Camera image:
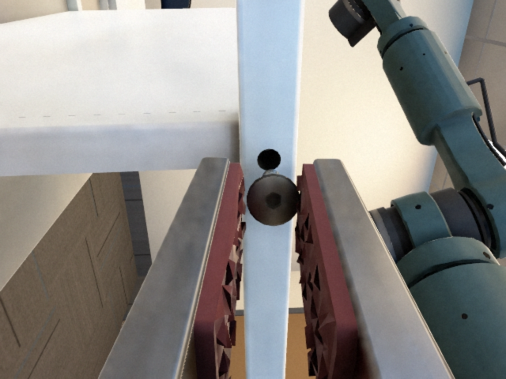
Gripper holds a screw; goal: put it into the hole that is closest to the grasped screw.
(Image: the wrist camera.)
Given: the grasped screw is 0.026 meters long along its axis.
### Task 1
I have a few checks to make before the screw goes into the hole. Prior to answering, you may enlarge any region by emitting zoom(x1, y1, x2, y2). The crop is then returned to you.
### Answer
zoom(150, 120, 330, 300)
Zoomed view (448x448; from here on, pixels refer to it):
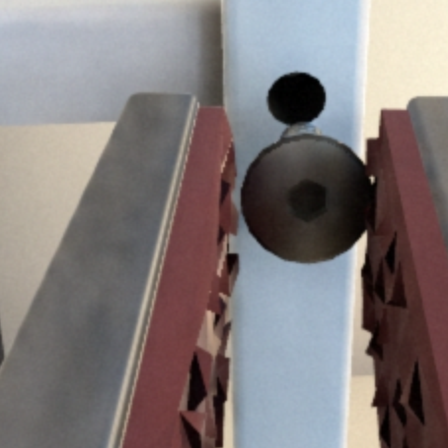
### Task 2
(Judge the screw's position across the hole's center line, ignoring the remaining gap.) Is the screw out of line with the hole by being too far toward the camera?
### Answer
No
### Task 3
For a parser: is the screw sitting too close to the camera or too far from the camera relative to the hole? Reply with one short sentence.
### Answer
It is too far from the camera.
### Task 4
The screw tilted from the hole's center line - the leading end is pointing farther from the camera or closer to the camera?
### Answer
Farther
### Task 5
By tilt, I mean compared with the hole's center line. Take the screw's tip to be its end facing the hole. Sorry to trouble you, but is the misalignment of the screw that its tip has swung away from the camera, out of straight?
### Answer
Yes
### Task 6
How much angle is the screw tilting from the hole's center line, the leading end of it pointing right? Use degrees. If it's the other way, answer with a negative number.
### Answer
1.0
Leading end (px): x=302, y=143
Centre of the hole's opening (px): x=296, y=99
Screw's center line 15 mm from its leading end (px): x=304, y=172
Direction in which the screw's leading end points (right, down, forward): [0.03, -0.20, 0.98]
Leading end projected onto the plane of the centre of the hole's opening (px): x=297, y=121
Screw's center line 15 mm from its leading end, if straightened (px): x=318, y=220
